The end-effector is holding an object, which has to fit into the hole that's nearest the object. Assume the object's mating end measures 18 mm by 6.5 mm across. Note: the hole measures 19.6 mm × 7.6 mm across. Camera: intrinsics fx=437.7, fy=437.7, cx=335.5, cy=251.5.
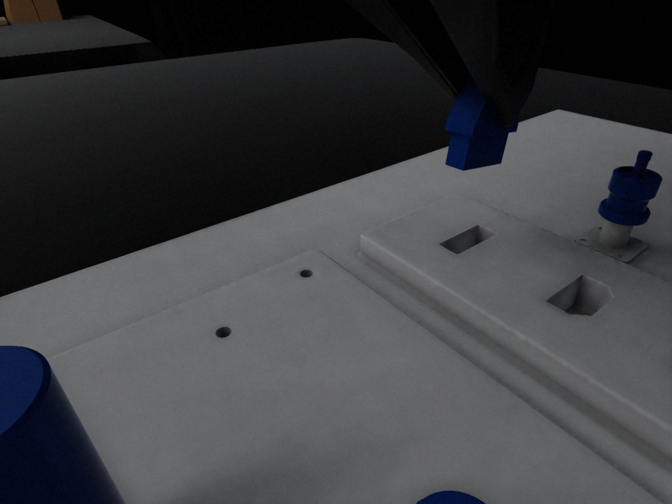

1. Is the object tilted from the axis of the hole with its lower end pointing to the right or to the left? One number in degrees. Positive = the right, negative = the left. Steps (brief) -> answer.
Lower end at (473, 164)
10 mm back along its center line: (481, 129)
If it were straight, that would be at (479, 130)
The difference has a component of 2.1 px to the right
At about 3.71 px/mm, that's 2.1 / 3.71 = 0.6 mm
Its tail end leans asin(0.6 / 10) = 3° that way, so its lower end points to the left
So: -3

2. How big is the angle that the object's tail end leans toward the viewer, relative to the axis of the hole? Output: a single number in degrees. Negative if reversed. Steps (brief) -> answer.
If it were straight, the object would be seen about 69° from end-on
It's seen about 76° from end-on
Its tail end leans 76 - 69 = 7° away from the viewer, so its lower end points toward the viewer
So: -7

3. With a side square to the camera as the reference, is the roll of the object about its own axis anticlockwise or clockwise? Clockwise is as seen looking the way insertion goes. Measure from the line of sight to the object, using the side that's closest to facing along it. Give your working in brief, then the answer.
Across its lower end, its midline runs from (464, 161) to (483, 167)
Square to the camera, that would run from (462, 162) to (485, 165)
So it's rolled about 34° clockwise
So: clockwise

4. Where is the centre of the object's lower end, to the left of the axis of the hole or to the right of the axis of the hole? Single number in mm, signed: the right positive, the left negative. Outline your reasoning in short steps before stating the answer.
Lower end at (473, 164), hole at (468, 238)
Gap along the axis ≈ 24.6 mm
Pushed straight in, it lands at (462, 236)
Its miss has a component of 6.4 px to the left
Scale that way ≈ 3.23 px/mm
Offset = 6.4 / 3.23 = 2.0 mm
So: -2.0

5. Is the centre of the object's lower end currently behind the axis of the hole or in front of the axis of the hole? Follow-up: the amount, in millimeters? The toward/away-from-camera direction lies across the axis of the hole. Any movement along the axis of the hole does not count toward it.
behind, 1.0 mm

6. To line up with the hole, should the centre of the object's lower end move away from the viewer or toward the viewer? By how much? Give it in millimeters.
toward, 1.0 mm

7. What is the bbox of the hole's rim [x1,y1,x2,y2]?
[438, 224, 497, 254]

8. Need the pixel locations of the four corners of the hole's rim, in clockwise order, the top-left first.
(438, 243), (478, 224), (497, 233), (457, 254)

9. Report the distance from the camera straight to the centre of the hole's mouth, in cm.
14.6 cm
